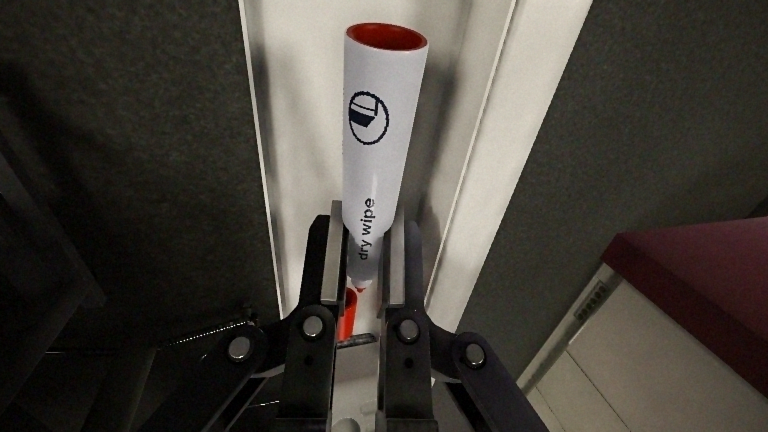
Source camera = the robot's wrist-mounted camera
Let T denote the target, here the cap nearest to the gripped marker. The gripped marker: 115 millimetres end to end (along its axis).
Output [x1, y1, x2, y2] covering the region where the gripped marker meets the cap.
[320, 230, 420, 330]
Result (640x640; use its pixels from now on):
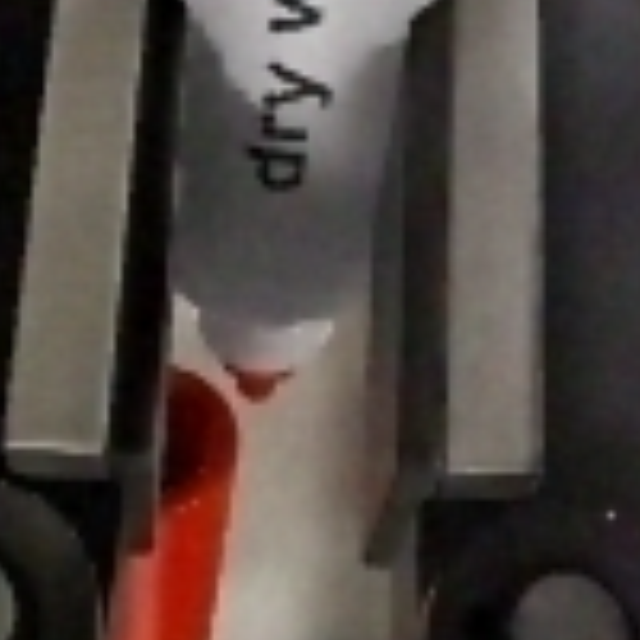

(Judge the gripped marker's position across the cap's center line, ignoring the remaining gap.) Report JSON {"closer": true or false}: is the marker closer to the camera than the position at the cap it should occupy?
{"closer": true}

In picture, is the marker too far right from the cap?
Yes

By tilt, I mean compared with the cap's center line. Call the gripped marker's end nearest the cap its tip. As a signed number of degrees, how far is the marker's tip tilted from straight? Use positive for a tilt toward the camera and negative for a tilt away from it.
-12°

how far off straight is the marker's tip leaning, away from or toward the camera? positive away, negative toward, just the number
+12°

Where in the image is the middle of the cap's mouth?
(140, 433)

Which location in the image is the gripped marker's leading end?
(255, 397)

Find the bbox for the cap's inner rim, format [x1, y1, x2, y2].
[68, 378, 212, 492]

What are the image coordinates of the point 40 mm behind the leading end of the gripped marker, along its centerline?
(288, 86)

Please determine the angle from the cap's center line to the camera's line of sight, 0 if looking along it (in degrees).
40°

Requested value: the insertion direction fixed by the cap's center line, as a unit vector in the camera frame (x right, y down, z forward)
[-0.10, 0.82, 0.57]

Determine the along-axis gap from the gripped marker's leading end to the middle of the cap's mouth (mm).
7.1 mm

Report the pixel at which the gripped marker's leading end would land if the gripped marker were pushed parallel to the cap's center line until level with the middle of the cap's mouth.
(250, 456)

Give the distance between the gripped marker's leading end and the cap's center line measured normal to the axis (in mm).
9.1 mm

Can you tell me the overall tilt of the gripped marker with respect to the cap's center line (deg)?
12°
